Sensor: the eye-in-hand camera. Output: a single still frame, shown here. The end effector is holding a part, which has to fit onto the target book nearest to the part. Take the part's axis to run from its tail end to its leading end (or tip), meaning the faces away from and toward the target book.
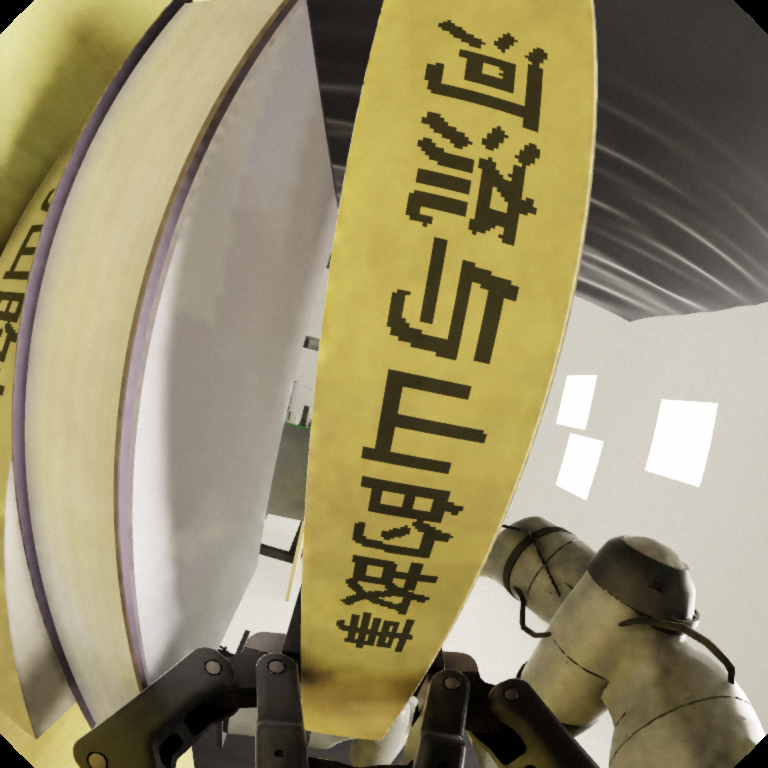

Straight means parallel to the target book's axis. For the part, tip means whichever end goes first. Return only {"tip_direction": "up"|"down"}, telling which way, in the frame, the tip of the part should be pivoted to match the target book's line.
{"tip_direction": "up"}

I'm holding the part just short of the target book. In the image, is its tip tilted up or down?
Down

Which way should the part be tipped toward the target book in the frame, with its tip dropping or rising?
rising

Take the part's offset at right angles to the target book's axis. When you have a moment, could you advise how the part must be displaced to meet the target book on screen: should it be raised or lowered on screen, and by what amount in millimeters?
Lowered, 22 mm

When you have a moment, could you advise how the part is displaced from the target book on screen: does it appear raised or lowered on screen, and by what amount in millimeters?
Raised, 22 mm

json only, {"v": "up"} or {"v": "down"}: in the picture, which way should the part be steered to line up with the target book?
{"v": "down"}

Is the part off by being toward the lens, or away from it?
Away from the lens, 9 mm.

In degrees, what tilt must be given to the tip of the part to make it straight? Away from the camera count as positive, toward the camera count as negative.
-6°
